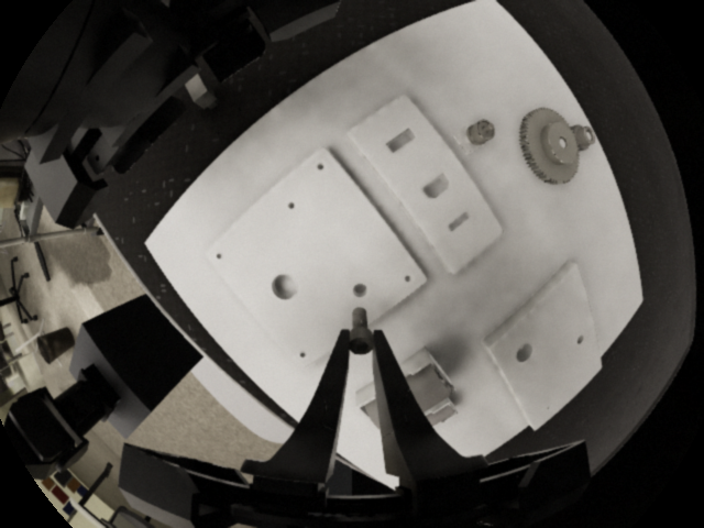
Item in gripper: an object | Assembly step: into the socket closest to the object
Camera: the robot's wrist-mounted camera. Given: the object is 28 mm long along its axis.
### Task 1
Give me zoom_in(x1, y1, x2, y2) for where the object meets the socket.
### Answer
zoom_in(290, 240, 410, 360)
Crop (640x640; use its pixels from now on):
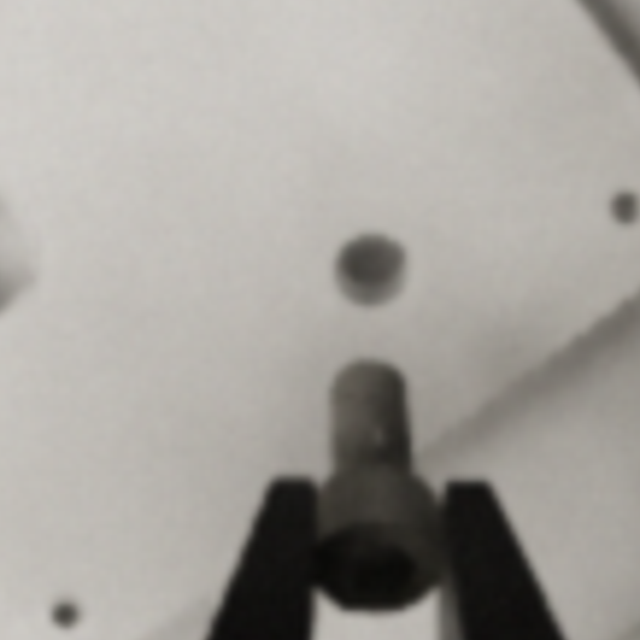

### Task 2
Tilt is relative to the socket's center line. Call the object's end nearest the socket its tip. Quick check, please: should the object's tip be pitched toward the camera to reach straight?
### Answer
No

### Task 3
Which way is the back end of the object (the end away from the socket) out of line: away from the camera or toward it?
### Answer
Away from the camera

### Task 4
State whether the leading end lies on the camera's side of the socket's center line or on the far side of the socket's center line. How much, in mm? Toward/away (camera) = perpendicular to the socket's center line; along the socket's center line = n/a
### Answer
far side, 7 mm

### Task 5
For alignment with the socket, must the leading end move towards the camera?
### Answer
yes
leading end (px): [368, 387]
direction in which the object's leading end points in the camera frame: [-0.01, -0.45, 0.89]

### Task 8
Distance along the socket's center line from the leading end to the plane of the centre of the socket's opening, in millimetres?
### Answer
Hard to tell from this far: about 13 to 31 mm. A closer look would settle it.
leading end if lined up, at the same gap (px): [378, 322]
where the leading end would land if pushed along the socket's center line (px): [363, 328]
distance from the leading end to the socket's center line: 7 mm
